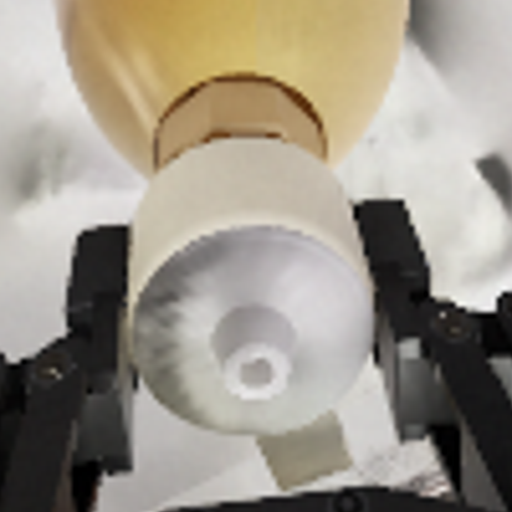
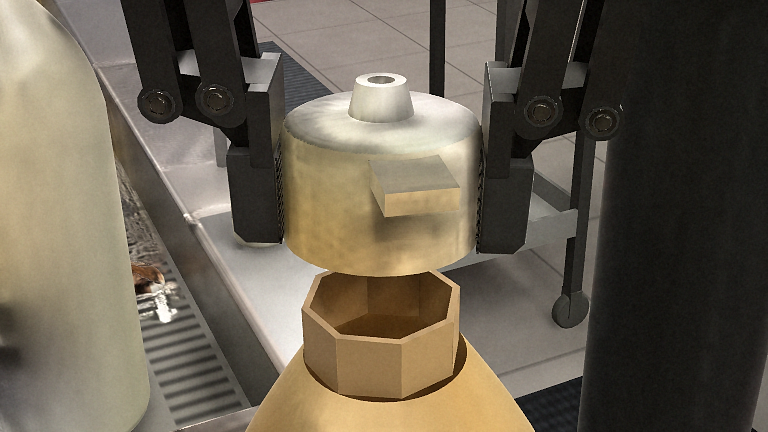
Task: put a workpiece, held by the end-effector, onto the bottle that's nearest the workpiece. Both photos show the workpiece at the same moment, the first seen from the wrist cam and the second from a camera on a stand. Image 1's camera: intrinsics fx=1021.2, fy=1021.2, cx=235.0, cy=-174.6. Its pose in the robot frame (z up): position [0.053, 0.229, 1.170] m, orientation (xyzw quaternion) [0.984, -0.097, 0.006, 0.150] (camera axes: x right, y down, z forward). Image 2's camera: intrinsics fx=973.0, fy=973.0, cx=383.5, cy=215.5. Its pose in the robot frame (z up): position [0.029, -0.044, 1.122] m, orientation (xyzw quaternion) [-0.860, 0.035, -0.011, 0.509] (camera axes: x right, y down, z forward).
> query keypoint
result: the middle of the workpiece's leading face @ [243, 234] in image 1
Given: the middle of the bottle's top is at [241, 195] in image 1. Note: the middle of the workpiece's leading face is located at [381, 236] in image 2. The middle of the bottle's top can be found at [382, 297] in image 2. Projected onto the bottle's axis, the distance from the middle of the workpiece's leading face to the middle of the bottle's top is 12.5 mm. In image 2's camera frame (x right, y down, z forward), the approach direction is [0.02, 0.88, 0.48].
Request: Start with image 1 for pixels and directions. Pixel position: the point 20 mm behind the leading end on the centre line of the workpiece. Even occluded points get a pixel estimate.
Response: [250, 316]
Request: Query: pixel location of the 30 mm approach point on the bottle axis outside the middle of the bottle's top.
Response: [250, 324]
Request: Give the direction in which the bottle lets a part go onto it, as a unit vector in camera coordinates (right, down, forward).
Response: [-0.04, -0.29, 0.96]
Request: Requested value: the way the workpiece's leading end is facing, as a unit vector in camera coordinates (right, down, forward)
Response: [-0.04, -0.21, 0.98]
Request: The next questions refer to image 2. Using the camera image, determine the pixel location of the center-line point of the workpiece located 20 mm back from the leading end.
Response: [380, 136]
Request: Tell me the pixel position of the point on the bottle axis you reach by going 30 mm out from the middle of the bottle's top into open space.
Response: [379, 157]
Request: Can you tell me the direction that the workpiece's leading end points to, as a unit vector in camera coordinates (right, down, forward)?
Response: [0.00, 0.91, 0.40]
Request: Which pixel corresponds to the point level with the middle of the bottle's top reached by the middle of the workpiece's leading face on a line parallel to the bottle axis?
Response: [382, 291]
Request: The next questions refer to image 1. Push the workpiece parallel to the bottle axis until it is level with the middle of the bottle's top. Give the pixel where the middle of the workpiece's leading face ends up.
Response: [240, 186]
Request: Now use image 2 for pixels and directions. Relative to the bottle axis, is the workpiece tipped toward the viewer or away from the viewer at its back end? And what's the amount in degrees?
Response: away, 5 degrees
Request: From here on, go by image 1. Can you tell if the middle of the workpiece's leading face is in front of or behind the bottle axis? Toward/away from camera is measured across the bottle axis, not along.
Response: in front
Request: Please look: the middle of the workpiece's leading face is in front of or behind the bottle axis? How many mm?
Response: in front, 1.9 mm
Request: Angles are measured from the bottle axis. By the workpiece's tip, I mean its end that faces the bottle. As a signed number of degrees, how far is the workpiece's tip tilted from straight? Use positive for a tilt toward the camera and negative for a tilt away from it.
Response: -5°
